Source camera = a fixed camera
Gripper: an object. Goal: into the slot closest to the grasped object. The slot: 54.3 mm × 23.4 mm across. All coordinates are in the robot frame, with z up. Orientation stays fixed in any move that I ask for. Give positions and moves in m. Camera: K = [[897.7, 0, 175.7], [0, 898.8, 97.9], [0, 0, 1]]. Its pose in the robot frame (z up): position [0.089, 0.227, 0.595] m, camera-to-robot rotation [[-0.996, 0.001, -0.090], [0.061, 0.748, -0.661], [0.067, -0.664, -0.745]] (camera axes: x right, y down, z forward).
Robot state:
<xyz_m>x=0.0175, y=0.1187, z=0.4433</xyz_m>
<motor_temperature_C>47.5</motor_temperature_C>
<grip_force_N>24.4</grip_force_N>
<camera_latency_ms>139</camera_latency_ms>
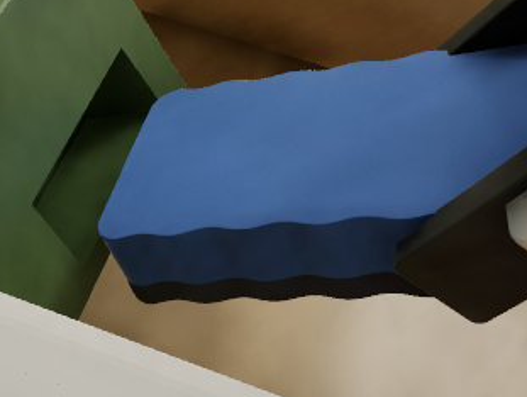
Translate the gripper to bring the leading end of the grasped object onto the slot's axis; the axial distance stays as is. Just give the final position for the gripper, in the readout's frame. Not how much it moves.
x=0.0187, y=0.1105, z=0.4501
